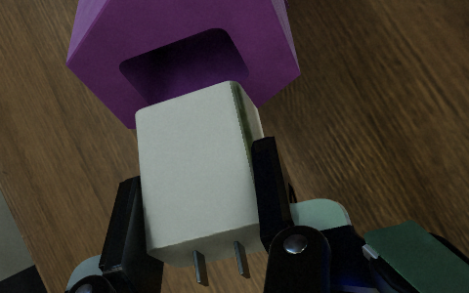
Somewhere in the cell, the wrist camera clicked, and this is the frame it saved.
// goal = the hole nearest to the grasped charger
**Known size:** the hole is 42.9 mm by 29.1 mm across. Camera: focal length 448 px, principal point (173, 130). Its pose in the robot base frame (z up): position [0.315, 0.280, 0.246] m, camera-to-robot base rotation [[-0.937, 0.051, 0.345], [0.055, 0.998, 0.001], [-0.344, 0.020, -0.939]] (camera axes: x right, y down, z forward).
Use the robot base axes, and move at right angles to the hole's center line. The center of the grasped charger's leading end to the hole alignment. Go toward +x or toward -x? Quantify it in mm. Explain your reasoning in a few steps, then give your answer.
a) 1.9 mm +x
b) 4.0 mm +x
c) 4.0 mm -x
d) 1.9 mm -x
Move to the right ≈ -4.0 mm, along [-0.95, 0.03, -0.31]
Move away from the viewer ≈ 0.6 mm, along [0.26, 0.60, -0.76]
x: -4.0 × -0.95 + 0.6 × 0.26 = 4.0 mm
Final answer: b
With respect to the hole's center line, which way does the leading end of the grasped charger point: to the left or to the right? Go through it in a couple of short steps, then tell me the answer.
Leading end at (196, 111)
50 mm back along its center line: (218, 254)
If it were straight, that would be at (201, 252)
The difference has a component of 17.4 px to the right
At about 3.6 px/mm, that's 17.4 / 3.6 = 4.8 mm
Its back end leans asin(4.8 / 50) = 6° that way, so its leading end points to the left
Final answer: Left
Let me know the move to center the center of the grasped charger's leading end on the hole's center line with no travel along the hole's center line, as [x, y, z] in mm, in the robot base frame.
[3.9, 0.2, 0.8]
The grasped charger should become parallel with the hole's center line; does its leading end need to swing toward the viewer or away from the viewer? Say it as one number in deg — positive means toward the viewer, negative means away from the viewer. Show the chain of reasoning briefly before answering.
If it were straight, the grasped charger would be seen about 51° from end-on
It's seen about 54° from end-on
Its back end leans 54 - 51 = 3° away from the viewer, so its leading end points toward the viewer
Final answer: -3
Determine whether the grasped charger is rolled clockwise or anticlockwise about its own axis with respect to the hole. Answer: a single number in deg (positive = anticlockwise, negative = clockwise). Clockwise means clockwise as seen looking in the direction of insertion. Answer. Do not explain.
-1
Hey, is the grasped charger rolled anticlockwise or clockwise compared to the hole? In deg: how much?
1° clockwise
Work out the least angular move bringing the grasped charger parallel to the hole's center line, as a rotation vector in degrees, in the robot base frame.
[5, 3, -3]
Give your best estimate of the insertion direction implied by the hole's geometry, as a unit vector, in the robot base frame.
[0.16, -0.80, -0.58]
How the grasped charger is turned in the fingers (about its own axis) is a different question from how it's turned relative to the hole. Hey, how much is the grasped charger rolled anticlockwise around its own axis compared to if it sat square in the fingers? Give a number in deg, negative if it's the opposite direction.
2
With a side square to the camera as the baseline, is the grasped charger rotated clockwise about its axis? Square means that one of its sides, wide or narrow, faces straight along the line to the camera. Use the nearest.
No
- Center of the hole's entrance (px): (184, 70)
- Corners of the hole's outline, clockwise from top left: (114, 64), (223, 22), (252, 77), (152, 109)
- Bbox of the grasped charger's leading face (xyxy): [136, 77, 256, 141]
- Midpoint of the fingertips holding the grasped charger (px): (208, 179)
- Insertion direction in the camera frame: [0.00, -0.80, 0.60]
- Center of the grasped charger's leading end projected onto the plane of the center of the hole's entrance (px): (195, 69)
